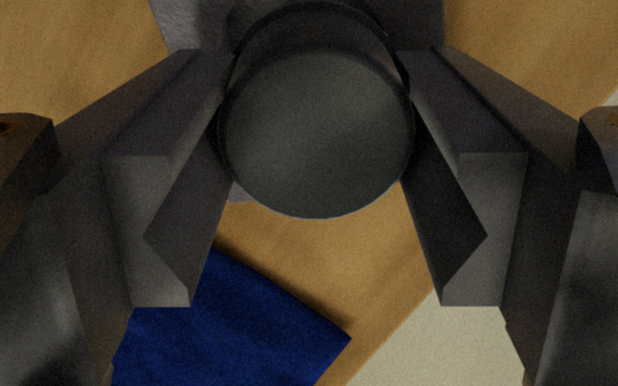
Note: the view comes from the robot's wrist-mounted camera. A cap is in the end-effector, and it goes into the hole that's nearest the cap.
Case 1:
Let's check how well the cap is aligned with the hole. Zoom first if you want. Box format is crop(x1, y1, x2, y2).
crop(150, 0, 520, 370)
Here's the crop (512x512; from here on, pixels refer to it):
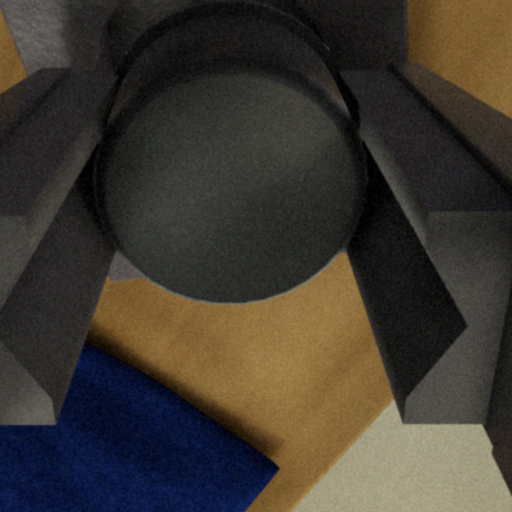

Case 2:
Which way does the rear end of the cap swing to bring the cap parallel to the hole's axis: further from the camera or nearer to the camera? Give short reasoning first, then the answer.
If it were straight, the cap would be seen about 30° from end-on
It's seen about 20° from end-on
Its rear end leans 30 - 20 = 10° nearer to the camera, so its leading end points further from the camera
Answer: Further

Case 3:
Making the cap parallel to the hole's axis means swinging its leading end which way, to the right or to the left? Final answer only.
Right

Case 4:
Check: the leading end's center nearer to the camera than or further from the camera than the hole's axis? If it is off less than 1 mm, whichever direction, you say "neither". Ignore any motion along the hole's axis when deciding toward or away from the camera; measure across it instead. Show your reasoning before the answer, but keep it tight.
Leading end at [228, 126], hole at [210, 88]
Gap along the axis ≈ 9.2 mm
Pushed straight in, it lands at [230, 97]
Its miss has a component of 7.0 px further from the camera
Scale that way ≈ 5.51 px/mm
Offset = 7.0 / 5.51 = 1.3 mm
Answer: Further
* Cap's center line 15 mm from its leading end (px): [229, 164]
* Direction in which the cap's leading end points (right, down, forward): [0.00, -0.52, 0.85]
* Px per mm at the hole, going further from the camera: 5.6
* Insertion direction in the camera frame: [0.04, -0.66, 0.75]
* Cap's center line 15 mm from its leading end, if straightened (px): [224, 180]
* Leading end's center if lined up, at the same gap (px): [207, 116]
